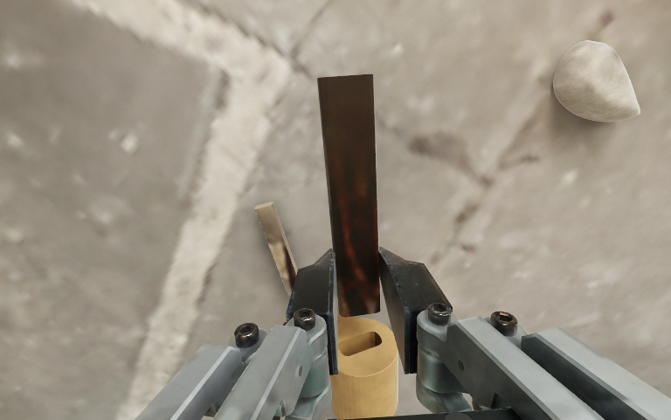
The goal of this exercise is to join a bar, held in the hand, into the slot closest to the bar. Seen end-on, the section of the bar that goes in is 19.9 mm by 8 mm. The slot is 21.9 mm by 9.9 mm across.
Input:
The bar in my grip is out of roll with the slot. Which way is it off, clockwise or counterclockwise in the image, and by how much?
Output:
Clockwise, by 13°.
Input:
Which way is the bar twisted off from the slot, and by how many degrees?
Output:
Clockwise, 13°
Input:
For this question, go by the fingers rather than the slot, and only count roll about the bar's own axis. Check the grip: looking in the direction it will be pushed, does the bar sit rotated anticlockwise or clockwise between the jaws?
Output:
It sits rotated anticlockwise between the jaws.
